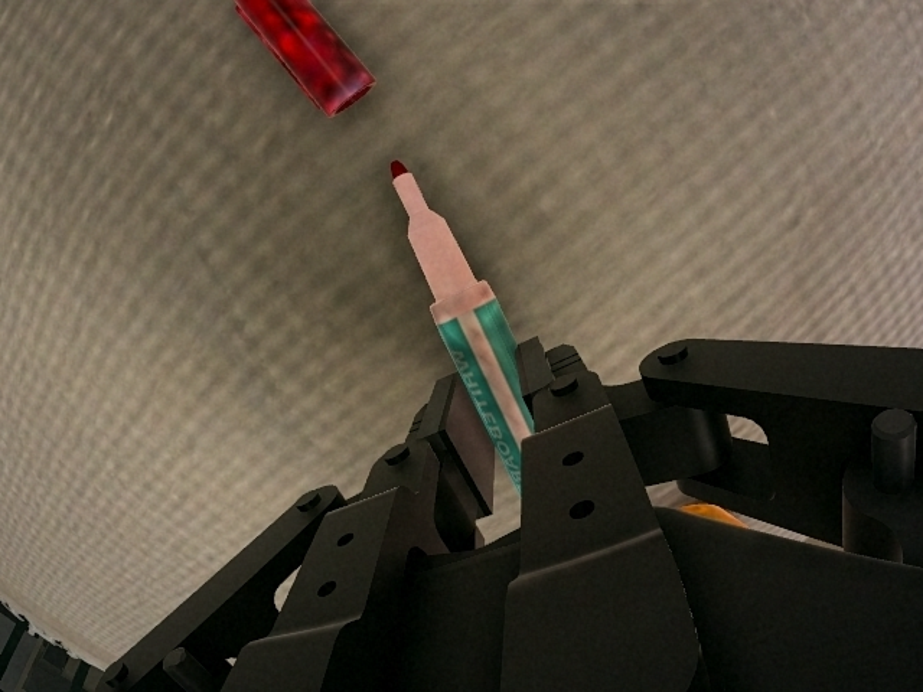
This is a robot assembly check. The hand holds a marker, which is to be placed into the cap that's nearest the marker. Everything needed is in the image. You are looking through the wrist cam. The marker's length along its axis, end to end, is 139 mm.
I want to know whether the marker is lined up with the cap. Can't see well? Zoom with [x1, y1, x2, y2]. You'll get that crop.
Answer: [280, 30, 500, 250]
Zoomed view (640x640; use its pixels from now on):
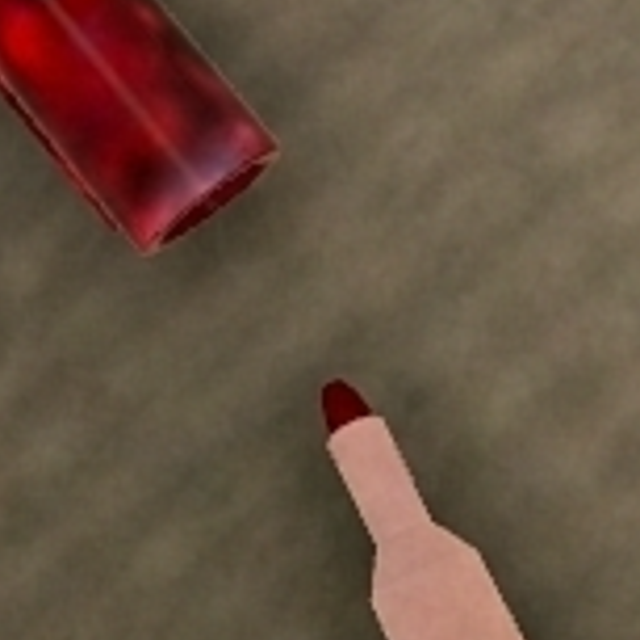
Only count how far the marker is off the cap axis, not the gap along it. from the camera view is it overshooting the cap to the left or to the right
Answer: to the left
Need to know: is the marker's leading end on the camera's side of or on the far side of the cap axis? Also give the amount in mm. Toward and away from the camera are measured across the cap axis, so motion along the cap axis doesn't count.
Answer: Can't tell exactly from this view: probably between 12.0 mm to the camera's side and 0.0 mm. A closer look or another angle would help.
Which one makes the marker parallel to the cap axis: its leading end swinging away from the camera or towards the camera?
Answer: Towards
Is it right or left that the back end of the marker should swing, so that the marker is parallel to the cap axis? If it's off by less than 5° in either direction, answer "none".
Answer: Right
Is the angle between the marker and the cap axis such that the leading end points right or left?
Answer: Right
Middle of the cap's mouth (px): (213, 203)
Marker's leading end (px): (332, 384)
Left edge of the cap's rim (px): (161, 244)
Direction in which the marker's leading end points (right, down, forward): [-0.43, -0.90, -0.12]
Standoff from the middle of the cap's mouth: 19.7 mm
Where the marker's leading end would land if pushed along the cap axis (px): (194, 211)
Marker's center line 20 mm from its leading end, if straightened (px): (468, 561)
